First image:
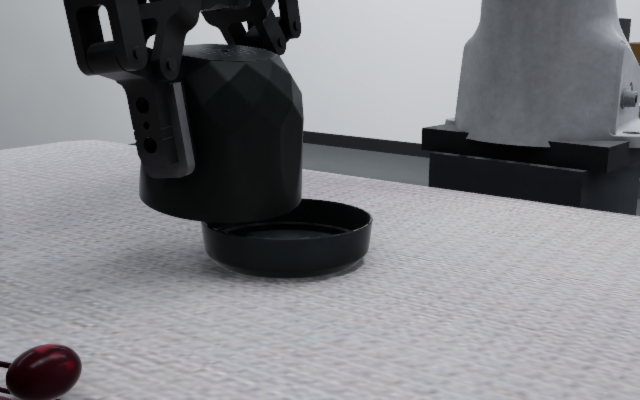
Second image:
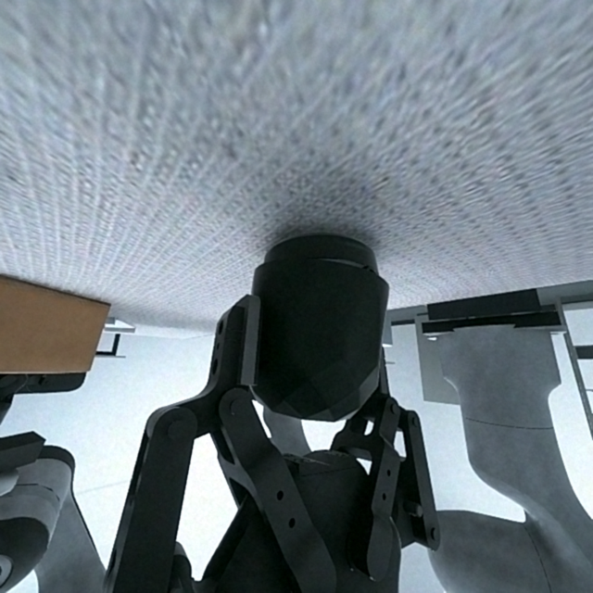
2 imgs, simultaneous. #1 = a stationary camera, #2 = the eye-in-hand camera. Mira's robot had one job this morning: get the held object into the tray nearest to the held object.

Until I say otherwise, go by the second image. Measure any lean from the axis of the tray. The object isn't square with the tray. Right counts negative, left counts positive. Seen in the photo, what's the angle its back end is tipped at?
7°
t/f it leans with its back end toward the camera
false
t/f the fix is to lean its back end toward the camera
true
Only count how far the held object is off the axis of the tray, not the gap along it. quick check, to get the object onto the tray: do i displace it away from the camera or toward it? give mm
away from the camera, 30.8 mm
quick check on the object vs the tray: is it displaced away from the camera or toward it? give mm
toward the camera, 30.8 mm
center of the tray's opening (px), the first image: [286, 216]
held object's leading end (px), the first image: [221, 193]
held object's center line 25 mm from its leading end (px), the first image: [222, 141]
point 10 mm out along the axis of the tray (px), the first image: [287, 196]
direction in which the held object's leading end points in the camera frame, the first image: [-0.07, 0.94, 0.33]
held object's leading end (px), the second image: [319, 284]
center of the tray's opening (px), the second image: [318, 282]
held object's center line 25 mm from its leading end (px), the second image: [313, 328]
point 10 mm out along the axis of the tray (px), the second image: [318, 295]
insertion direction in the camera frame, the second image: [0.02, -0.96, 0.27]
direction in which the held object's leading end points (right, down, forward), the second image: [0.15, -0.96, 0.23]
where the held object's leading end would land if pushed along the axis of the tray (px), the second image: [319, 264]
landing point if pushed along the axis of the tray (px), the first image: [221, 219]
